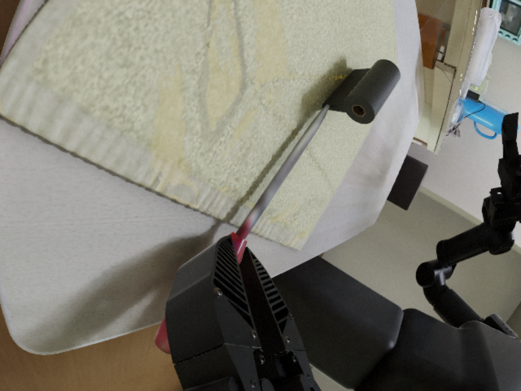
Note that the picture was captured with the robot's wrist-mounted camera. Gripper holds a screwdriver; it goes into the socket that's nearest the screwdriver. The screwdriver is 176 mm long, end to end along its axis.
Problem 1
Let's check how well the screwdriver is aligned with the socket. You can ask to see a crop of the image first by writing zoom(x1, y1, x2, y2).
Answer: zoom(270, 70, 380, 180)
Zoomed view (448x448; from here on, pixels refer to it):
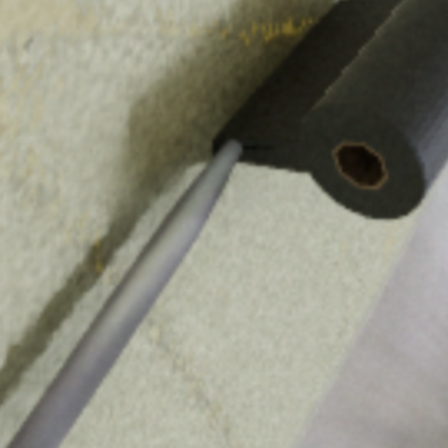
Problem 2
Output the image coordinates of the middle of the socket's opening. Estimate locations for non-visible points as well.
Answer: (359, 164)
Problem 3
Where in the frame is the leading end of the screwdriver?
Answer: (236, 144)
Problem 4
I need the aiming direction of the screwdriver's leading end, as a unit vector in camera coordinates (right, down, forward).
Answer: [0.56, -0.81, 0.17]
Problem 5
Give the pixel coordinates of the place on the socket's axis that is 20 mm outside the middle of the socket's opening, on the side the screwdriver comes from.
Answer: (297, 247)
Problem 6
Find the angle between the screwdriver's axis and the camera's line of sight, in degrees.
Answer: 55°
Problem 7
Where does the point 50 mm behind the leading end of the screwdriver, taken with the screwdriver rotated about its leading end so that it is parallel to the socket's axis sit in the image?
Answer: (46, 362)
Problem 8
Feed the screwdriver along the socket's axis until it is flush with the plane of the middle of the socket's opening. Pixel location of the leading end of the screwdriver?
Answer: (243, 136)
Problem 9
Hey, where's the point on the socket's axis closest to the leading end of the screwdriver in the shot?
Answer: (352, 173)
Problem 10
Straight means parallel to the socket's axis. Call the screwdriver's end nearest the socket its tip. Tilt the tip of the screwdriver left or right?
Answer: Right
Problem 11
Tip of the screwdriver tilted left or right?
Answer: Left
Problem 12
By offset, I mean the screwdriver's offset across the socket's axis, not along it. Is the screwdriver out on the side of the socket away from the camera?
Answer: Yes
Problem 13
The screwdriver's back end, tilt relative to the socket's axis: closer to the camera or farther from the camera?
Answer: Farther
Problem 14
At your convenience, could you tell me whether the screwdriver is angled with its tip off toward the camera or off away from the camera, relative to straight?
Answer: Toward
